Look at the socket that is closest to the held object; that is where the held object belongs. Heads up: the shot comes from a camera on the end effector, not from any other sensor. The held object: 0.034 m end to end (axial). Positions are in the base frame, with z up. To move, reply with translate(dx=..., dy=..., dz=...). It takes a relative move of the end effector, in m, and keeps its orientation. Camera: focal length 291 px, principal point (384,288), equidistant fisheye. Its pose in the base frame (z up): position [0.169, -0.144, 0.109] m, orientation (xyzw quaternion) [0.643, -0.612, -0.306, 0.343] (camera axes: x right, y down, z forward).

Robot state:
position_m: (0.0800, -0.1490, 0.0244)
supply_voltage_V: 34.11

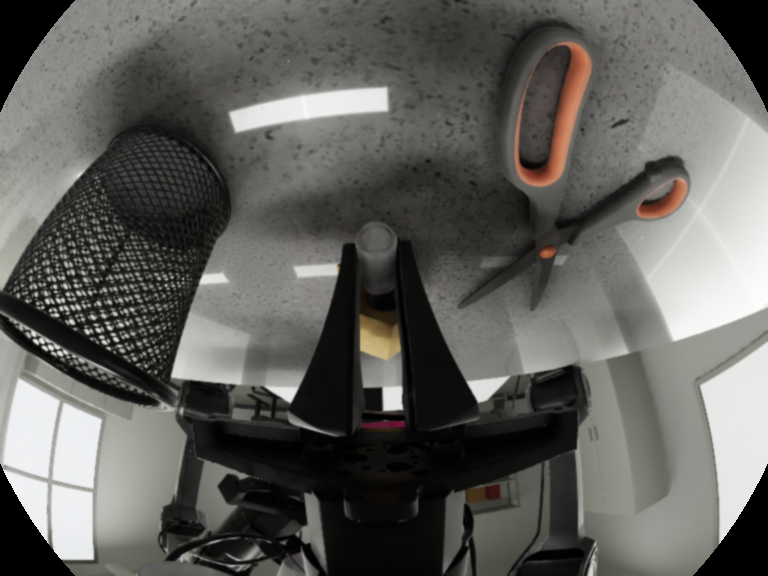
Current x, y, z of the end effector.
(0.0800, -0.1490, 0.0244)
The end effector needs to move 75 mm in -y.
translate(dx=0.0000, dy=-0.0750, dz=0.0000)
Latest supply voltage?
34.11 V
